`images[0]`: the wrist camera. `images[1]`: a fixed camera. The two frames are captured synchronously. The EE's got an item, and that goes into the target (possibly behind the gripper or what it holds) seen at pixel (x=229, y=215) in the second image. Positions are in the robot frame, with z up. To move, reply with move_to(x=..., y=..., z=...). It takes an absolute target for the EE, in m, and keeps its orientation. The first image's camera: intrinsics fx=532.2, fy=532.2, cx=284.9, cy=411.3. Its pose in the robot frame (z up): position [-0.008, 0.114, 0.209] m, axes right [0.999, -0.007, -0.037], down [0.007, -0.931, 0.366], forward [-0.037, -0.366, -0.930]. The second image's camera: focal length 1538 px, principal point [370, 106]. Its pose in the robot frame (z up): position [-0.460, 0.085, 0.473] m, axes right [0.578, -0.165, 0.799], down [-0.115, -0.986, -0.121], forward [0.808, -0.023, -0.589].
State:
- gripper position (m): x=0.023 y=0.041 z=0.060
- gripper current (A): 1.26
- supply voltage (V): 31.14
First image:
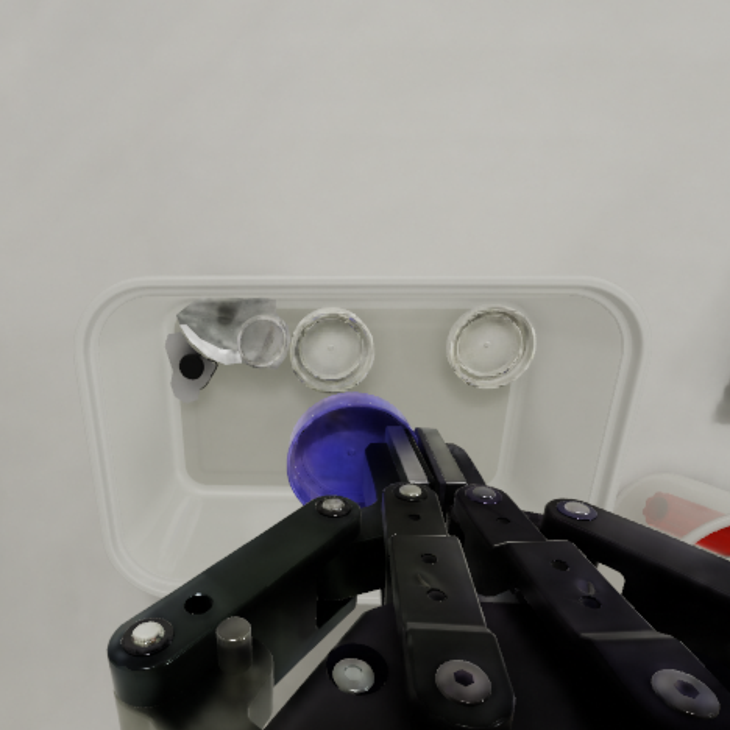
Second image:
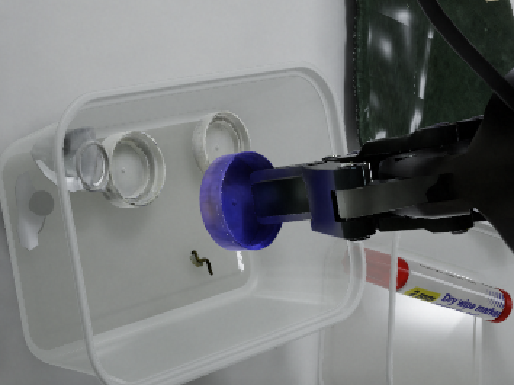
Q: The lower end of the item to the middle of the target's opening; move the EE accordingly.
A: move_to(x=0.024, y=0.036, z=0.057)

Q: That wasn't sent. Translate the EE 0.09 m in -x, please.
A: move_to(x=-0.067, y=0.041, z=0.060)
